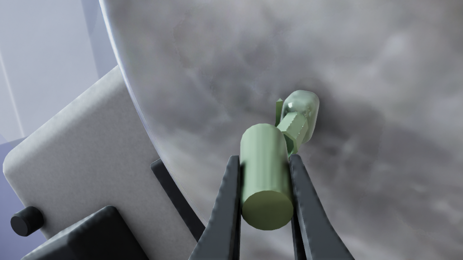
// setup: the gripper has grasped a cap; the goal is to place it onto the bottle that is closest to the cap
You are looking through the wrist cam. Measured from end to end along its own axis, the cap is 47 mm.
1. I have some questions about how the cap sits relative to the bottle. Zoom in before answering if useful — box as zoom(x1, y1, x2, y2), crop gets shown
zoom(190, 90, 340, 240)
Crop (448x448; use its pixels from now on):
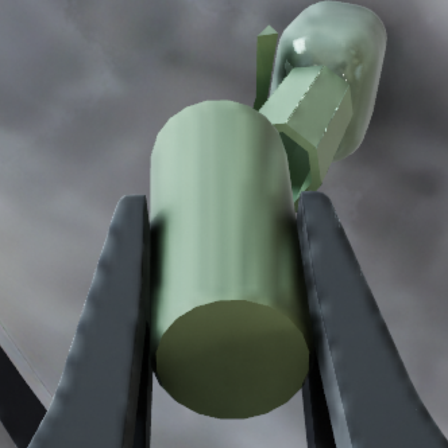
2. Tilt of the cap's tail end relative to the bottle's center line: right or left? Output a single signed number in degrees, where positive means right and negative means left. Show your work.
Leading end at (218, 159)
30 mm back along its center line: (226, 273)
If it were straight, that would be at (162, 230)
The difference has a component of 61.7 px right
At about 7.71 px/mm, that's 61.7 / 7.71 = 8.0 mm
Its tail end leans asin(8.0 / 30) = 15° that way, so its leading end points left
Answer: 15
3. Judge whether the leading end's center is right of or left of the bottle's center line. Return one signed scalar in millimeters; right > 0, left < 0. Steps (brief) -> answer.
Leading end at (218, 159), bottle at (271, 169)
Gap along the axis ≈ 7.5 mm
Pushed straight on, it lands at (229, 145)
Its miss has a component of 43.8 px left
Scale that way ≈ 6.19 px/mm
Offset = 43.8 / 6.19 = 7.1 mm
Answer: -7.1
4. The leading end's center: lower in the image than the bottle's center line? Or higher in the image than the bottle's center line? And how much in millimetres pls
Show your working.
Leading end at (218, 159), bottle at (271, 169)
Gap along the axis ≈ 7.5 mm
Pushed straight on, it lands at (229, 145)
Its miss has a component of 20.0 px up in the image
Scale that way ≈ 5.92 px/mm
Offset = 20.0 / 5.92 = 3.4 mm
Answer: 3.4 mm higher
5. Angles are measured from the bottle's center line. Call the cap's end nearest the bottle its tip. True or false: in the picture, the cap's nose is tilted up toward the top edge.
True
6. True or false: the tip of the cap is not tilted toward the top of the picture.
False
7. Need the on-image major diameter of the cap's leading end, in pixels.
133
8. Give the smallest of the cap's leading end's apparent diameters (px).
115
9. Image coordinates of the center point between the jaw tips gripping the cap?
(222, 212)
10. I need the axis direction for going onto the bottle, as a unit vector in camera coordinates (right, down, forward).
[0.32, -0.26, 0.91]
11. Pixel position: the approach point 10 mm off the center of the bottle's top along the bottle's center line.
(259, 190)
